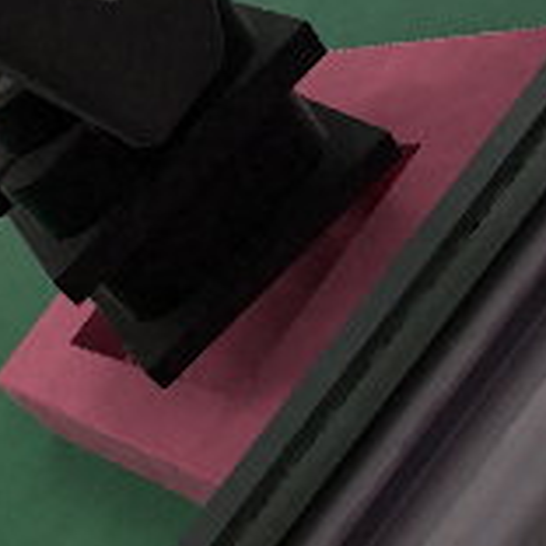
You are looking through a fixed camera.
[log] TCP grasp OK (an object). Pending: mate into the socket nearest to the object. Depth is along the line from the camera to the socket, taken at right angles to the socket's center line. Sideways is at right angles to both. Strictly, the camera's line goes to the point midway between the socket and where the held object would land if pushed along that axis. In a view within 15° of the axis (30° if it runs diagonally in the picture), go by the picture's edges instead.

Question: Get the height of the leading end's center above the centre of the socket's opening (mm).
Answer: 6.2 mm
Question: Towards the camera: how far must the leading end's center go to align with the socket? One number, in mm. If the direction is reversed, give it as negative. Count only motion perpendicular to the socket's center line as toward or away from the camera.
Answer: -3.5
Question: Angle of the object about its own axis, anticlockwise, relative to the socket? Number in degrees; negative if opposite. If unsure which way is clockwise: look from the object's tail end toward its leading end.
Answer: -19
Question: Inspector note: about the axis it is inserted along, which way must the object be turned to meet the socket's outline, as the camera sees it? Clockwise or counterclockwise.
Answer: counterclockwise
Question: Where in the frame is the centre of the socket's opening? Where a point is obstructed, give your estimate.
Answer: (226, 254)
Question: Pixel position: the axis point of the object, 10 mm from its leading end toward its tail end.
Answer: (174, 175)
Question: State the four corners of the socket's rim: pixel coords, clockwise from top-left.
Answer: (218, 144), (422, 143), (237, 399), (68, 343)
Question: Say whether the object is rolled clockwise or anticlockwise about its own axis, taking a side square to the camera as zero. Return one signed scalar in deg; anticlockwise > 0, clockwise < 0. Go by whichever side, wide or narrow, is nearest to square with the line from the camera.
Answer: 5
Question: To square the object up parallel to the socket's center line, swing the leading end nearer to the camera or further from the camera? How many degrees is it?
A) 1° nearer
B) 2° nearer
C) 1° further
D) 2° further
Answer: D
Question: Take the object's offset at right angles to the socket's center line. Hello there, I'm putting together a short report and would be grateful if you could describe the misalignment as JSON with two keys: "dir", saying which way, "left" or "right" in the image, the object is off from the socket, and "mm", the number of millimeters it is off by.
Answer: {"dir": "right", "mm": 1.7}
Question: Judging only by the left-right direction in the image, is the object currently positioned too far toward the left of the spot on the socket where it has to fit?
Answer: No
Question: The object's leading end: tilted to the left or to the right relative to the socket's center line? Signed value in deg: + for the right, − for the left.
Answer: 1
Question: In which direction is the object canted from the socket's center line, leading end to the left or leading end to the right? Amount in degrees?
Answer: Right, 1°
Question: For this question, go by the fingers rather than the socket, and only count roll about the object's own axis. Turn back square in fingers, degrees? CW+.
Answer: -18°
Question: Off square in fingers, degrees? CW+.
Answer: +18°
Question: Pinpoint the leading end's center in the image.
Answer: (218, 226)
